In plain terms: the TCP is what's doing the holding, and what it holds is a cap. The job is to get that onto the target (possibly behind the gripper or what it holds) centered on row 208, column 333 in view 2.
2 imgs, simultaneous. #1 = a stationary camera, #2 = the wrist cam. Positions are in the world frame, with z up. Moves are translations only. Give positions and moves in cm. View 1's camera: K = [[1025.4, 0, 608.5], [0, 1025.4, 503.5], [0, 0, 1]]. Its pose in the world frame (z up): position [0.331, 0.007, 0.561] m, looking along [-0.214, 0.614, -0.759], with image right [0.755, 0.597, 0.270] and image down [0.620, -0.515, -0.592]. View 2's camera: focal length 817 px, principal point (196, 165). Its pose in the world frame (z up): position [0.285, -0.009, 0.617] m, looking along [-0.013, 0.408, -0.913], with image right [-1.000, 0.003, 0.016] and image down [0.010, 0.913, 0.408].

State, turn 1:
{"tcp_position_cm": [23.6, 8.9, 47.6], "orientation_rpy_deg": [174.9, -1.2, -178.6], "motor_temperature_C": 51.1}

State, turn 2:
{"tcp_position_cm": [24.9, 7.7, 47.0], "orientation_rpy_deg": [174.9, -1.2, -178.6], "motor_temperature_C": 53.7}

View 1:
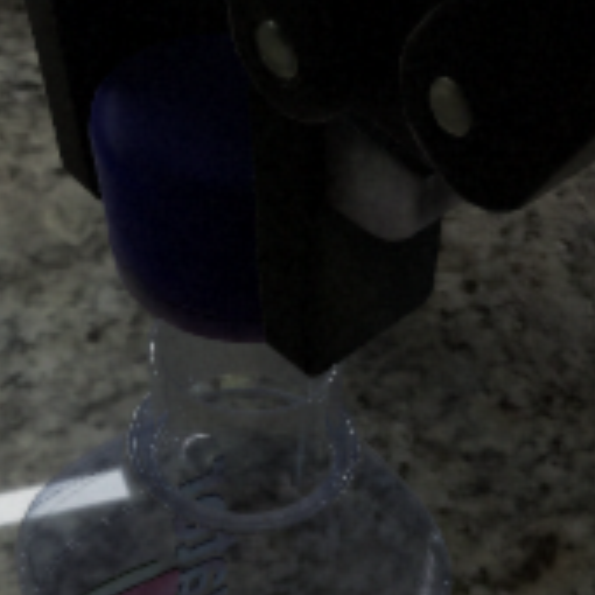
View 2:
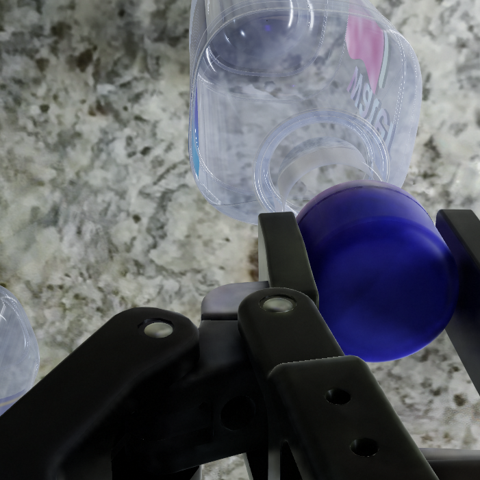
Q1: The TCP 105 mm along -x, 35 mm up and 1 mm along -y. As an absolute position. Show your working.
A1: Now at [24.9, 7.7, 47.0]
Move by [-10.5, -0.1, 3.5]
x: 24.9 - 10.5 = 14.4
y: 7.7 - 0.1 = 7.6
z: 47.0 + 3.5 = 50.5
Answer: [14.4, 7.6, 50.5]
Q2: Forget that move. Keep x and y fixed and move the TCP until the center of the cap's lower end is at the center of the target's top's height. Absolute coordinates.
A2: [24.9, 7.7, 45.7]
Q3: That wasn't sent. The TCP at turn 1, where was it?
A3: [23.6, 8.9, 47.6]
